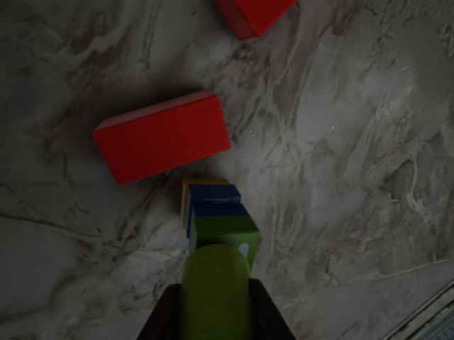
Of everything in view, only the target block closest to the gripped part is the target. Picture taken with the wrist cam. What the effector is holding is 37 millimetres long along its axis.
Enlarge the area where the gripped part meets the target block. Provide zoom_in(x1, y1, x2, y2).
zoom_in(150, 180, 310, 340)
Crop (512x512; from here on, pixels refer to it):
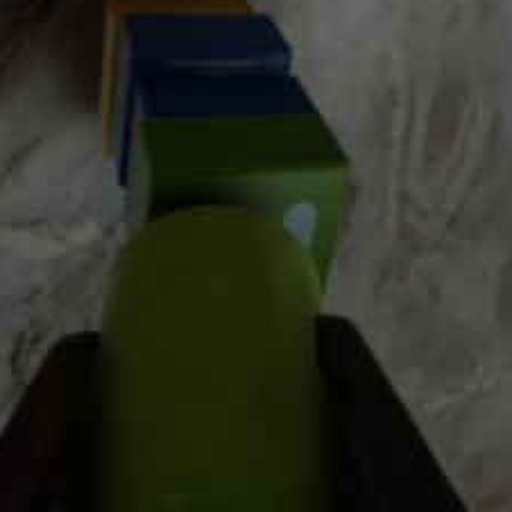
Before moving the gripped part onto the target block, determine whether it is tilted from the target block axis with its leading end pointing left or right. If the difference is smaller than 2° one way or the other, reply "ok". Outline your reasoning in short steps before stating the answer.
Leading end at (212, 287)
20 mm back along its center line: (214, 420)
If it were straight, that would be at (250, 416)
The difference has a component of 35.4 px left
At about 9.12 px/mm, that's 35.4 / 9.12 = 3.9 mm
Its tail end leans asin(3.9 / 20) = 11° that way, so its leading end points right
Answer: right
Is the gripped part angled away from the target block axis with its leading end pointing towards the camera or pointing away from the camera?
away
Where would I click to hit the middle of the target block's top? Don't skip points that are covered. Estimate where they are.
(244, 253)
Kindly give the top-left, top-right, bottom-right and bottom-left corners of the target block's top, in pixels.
(152, 172), (354, 162), (322, 321), (136, 342)
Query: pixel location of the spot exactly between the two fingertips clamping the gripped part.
(213, 354)
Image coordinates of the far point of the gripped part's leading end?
(237, 363)
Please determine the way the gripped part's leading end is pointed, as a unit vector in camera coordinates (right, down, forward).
[-0.05, -0.37, 0.93]
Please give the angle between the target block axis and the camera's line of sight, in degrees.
44°
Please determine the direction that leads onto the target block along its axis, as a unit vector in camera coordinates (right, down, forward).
[-0.25, -0.37, 0.89]
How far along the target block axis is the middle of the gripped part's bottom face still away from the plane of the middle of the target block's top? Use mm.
5.2 mm
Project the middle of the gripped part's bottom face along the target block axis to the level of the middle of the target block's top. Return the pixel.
(204, 260)
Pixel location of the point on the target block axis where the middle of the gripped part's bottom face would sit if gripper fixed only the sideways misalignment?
(254, 279)
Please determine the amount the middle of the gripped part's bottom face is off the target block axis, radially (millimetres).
5.9 mm
